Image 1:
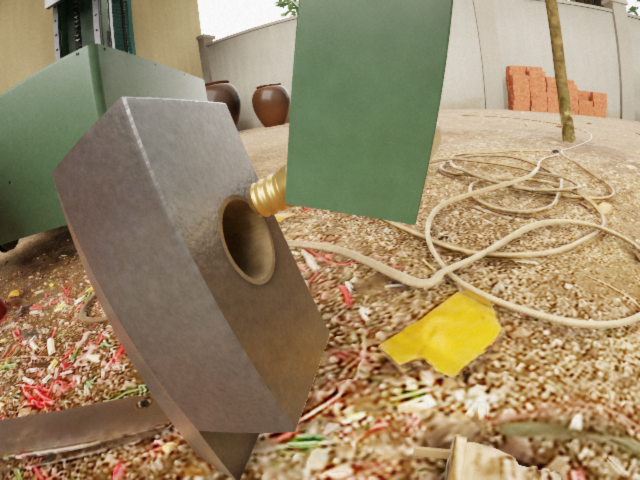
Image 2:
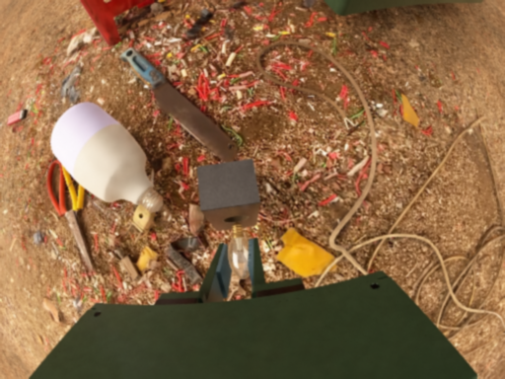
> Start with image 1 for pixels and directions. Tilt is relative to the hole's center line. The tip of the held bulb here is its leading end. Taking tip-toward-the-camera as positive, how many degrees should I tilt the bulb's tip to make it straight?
2 degrees
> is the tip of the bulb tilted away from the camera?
yes
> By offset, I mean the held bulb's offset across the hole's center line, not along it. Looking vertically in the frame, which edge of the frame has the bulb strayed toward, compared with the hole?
The top edge
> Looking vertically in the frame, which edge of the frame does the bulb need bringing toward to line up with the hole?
The bottom edge
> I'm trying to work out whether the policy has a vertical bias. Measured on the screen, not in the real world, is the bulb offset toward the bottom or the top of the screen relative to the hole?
Top
